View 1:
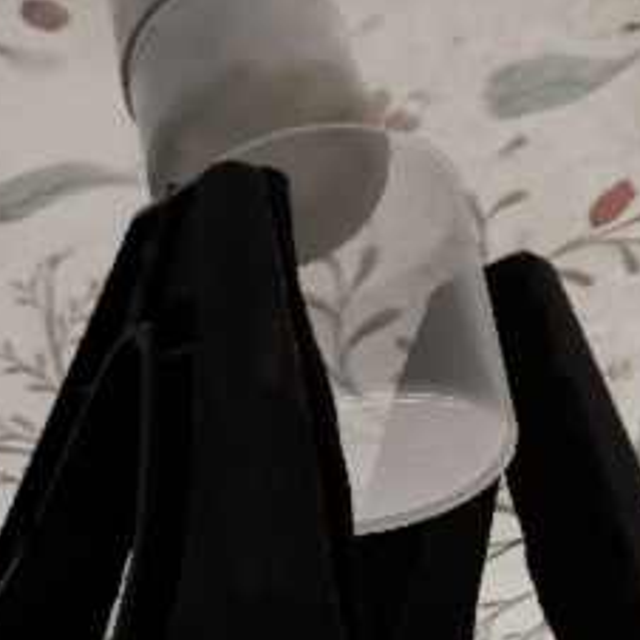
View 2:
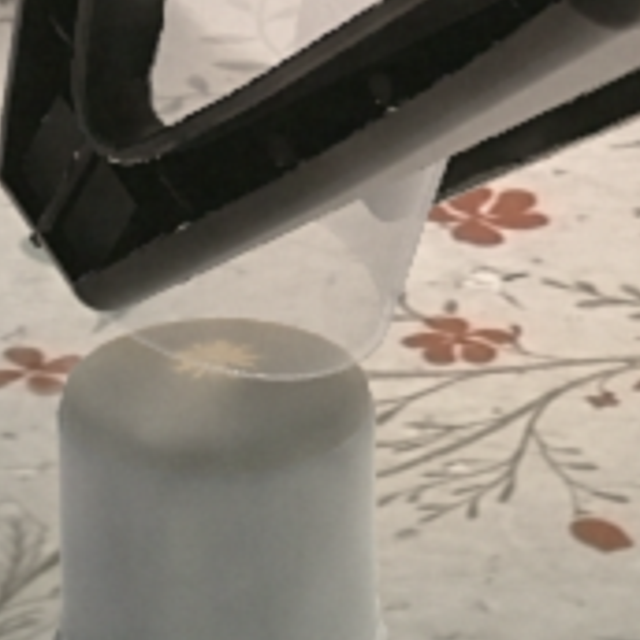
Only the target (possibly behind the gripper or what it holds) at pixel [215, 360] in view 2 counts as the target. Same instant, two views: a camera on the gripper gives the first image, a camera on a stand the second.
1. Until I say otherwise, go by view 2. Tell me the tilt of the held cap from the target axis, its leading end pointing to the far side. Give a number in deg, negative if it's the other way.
+9
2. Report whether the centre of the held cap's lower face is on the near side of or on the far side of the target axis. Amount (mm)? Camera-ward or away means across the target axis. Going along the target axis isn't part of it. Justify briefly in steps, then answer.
View 2: leading end at [221, 272], target at [215, 360]
View 1: leading end at [320, 219], target at [278, 189]
Let g be the gap along the axis, d the offset away from view 2's camera, and s the offset to the right in view 2
s ≈ 0.6 mm
In view 2 it looks 6.5 mm out along the axis: 0.9 g + 0.44 d = 6.5
In view 1 it looks 2.7 mm across the axis (right is positive): 1.0 d + 0.01 s = 2.7
Solving: g = 5.9 mm, d = 2.7 mm
Answer: far side, 2.7 mm
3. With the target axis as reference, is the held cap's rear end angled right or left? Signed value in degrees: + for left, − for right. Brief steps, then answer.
Leading end at [221, 272]
20 mm back along its center line: [298, 50]
If it were straight, that would be at [217, 21]
The difference has a component of 80.9 px right
At about 13.94 px/mm, that's 80.9 / 13.94 = 5.8 mm
Its rear end leans asin(5.8 / 20) = 17° that way, so its leading end points left
Answer: -17
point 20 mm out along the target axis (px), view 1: [323, 322]
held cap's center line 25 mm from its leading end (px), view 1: [359, 472]
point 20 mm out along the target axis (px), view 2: [210, 111]
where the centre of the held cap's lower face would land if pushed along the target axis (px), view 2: [222, 343]
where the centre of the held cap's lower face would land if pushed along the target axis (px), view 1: [307, 184]
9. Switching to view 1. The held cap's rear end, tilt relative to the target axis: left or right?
left
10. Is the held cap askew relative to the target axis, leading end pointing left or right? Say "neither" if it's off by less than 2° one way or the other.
right
